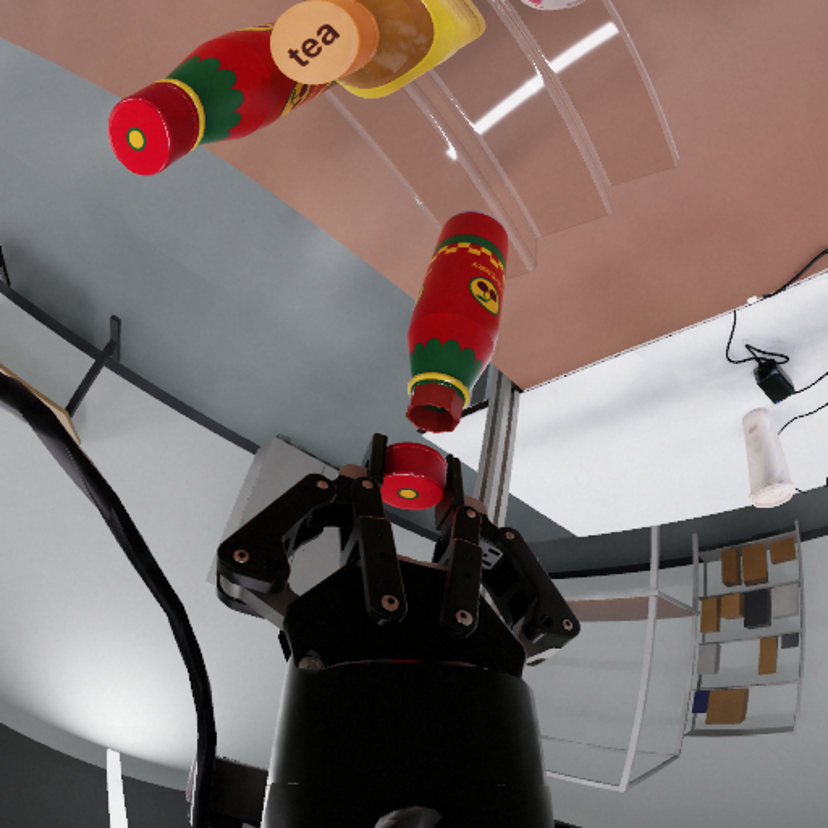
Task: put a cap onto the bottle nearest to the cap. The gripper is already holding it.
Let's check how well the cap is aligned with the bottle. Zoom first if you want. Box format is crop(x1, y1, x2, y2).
crop(340, 360, 510, 530)
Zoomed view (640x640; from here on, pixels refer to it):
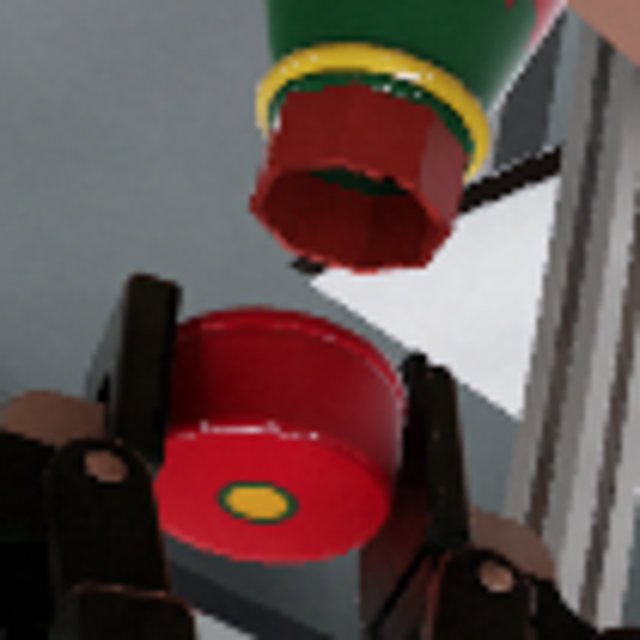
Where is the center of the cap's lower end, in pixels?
[273, 383]
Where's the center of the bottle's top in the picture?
[349, 220]
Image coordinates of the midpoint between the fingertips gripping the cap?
[271, 369]
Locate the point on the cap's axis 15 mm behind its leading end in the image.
[260, 477]
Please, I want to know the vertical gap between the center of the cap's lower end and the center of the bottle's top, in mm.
27.9 mm
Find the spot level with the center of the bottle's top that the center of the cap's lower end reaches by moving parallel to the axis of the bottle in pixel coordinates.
[317, 214]
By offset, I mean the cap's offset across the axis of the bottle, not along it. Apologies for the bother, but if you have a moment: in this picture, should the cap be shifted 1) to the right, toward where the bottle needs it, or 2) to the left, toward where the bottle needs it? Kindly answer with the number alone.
1
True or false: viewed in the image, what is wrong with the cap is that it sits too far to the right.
False
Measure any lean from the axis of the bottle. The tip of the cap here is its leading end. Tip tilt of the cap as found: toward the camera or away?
As found, the tip is tilted 10° away from the camera.
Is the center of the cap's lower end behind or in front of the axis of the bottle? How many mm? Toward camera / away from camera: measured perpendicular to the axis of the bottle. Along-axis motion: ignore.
behind, 0.5 mm
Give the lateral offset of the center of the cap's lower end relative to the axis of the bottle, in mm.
4.7 mm
